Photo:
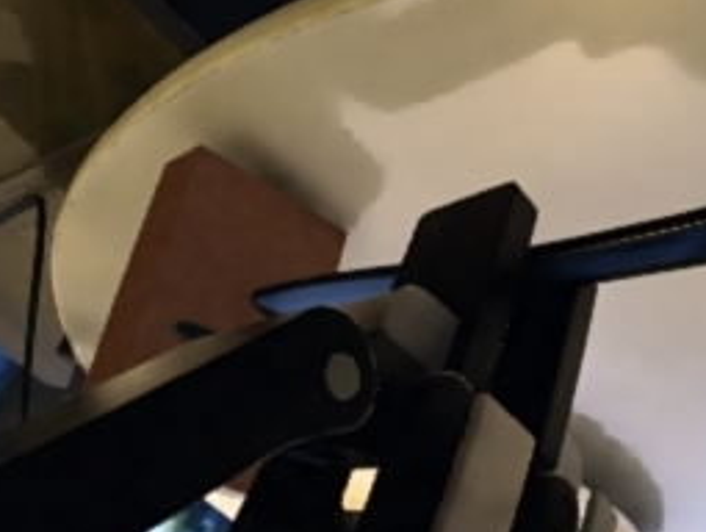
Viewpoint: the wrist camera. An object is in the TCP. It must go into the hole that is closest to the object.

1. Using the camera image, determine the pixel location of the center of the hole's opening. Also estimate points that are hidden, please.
[213, 344]
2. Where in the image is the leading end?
[268, 313]
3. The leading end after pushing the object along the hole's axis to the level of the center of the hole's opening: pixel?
[218, 321]
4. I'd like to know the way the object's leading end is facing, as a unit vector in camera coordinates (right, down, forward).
[-0.59, 0.15, 0.79]
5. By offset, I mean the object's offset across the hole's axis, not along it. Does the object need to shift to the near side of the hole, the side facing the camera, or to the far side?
near
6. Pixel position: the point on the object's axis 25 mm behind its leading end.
[336, 302]
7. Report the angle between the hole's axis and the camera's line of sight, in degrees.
30.8
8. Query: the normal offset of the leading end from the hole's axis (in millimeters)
6.1
